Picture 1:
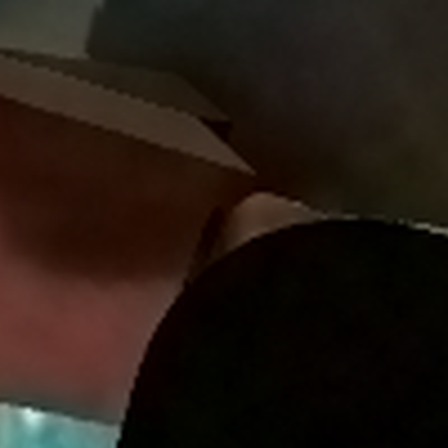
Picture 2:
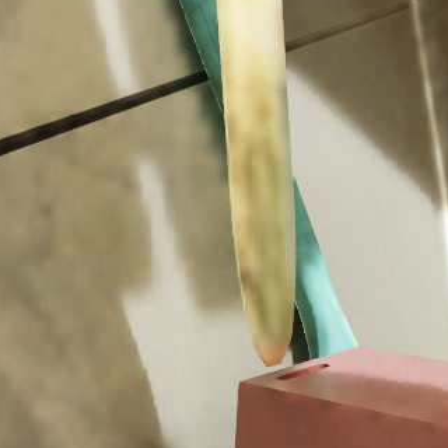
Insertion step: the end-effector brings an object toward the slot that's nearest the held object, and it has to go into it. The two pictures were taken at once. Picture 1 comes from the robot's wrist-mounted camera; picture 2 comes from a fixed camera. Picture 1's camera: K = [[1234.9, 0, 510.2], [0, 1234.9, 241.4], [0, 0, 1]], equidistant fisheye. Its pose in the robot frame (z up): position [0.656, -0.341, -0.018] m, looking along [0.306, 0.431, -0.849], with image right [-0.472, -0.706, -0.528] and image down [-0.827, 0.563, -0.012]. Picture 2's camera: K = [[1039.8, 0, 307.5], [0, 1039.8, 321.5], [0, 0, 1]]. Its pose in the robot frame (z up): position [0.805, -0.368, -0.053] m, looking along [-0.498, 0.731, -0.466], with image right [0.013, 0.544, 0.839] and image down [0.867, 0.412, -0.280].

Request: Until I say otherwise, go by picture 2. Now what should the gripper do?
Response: Tilt the object's tail end 7° right and 8° towards the camera, pivoting on its leading end. Shift the object 5.0 mm right and 5.6 mm away from the camera. Then slide it straight in.
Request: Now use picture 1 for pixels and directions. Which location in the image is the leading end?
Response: (231, 217)
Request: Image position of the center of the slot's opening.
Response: (200, 259)
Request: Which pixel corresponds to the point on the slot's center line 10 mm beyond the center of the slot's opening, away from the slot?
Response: (221, 286)
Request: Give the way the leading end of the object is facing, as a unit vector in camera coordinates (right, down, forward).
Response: [-0.60, -0.42, 0.68]
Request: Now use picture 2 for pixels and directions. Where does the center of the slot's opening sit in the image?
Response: (303, 371)
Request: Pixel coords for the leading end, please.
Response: (273, 365)
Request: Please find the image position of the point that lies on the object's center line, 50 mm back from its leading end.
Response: (257, 54)
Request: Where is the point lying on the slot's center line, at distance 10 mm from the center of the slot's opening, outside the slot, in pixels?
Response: (307, 313)
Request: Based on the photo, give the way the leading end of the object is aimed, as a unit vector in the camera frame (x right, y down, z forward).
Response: [0.05, 1.00, 0.05]
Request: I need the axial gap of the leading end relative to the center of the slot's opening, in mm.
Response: 2.0 mm
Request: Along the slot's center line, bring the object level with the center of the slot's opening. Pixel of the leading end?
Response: (272, 377)
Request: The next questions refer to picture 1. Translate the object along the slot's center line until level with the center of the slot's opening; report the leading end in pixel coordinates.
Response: (227, 213)
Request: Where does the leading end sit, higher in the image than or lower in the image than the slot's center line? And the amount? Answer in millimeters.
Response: higher, 6.0 mm
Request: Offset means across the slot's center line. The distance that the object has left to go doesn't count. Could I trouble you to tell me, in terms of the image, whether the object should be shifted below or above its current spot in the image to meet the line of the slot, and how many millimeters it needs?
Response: Below, 6.0 mm
